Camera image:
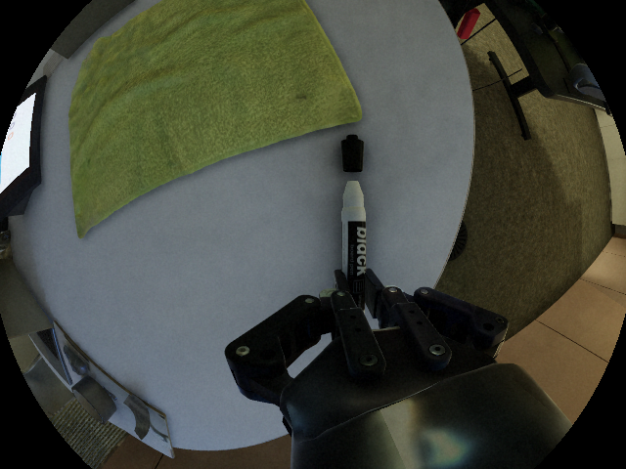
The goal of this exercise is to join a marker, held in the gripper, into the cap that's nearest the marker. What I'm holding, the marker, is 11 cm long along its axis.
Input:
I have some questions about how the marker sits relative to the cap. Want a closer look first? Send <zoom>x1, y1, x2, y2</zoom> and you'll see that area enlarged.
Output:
<zoom>270, 150, 380, 260</zoom>
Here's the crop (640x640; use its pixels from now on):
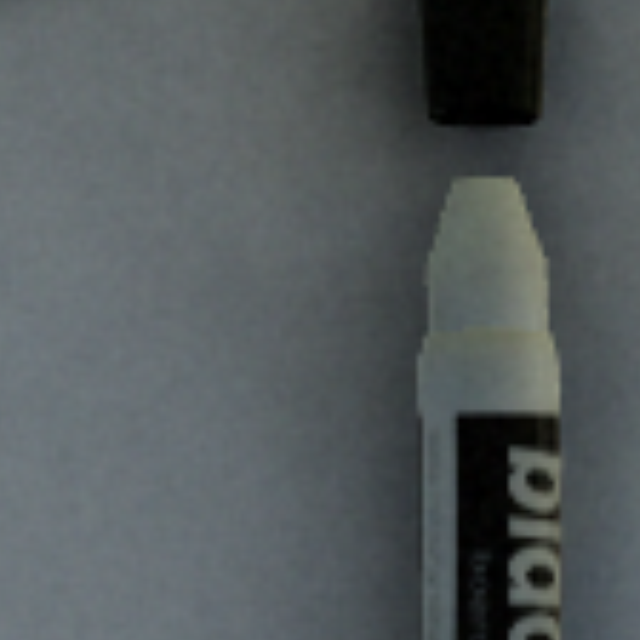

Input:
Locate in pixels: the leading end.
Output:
(483, 183)

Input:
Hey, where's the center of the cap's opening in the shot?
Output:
(483, 117)

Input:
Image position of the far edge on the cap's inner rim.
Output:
(483, 126)

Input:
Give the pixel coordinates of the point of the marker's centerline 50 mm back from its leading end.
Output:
(489, 593)

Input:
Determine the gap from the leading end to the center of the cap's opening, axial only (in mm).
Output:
10 mm

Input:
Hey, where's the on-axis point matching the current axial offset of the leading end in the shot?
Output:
(483, 191)

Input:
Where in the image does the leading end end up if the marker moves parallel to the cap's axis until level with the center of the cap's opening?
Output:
(483, 106)

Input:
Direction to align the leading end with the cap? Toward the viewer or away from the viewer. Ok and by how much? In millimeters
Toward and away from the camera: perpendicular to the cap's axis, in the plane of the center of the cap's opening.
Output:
Hard to tell from this view: probably between 6 mm toward and 12 mm away. I'd look again from closer, or from another side.
